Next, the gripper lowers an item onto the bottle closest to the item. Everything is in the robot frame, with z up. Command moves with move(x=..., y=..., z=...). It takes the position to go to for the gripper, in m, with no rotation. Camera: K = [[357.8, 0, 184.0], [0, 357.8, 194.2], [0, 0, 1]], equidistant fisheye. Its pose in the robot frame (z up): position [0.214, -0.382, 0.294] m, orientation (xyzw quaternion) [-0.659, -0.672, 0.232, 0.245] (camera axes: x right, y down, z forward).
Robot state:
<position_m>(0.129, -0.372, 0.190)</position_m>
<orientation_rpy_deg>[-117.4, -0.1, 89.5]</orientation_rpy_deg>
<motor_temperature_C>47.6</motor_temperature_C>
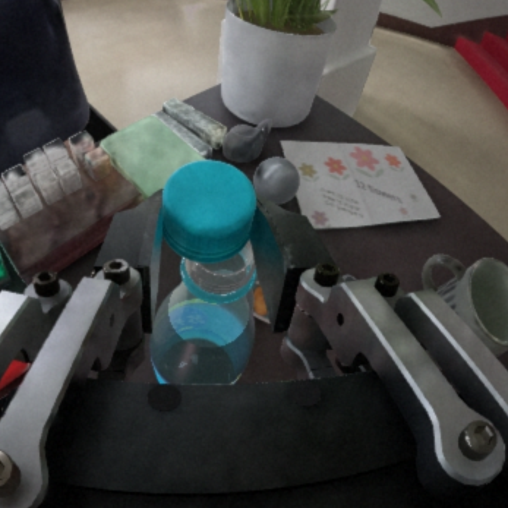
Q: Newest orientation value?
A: [-117.4, -0.1, 89.5]
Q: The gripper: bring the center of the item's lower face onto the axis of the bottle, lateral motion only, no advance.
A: move(x=0.136, y=-0.366, z=0.190)
